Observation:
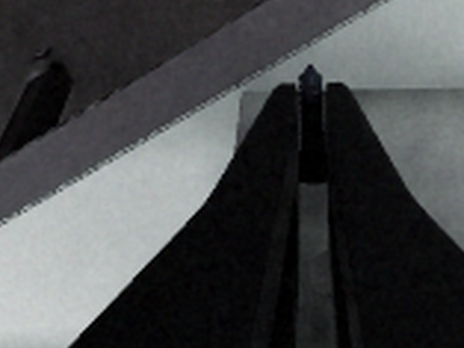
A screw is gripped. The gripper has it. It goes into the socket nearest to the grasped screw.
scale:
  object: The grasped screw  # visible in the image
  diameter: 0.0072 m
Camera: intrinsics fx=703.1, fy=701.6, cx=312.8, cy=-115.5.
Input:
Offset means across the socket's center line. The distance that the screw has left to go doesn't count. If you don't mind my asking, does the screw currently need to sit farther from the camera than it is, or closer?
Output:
closer
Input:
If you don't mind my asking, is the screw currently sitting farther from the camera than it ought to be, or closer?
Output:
farther
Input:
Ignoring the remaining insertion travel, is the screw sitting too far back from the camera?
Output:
Yes.
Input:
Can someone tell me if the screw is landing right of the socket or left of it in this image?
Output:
It's landing left of it.
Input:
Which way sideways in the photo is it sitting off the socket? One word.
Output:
left
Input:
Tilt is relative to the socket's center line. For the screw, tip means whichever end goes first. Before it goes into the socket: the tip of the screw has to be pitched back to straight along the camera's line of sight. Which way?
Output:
Away from the lens
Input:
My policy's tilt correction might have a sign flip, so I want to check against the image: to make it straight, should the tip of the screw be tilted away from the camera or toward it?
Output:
The tip should be tilted away from the camera.
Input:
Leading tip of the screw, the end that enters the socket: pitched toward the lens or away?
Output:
Toward the lens
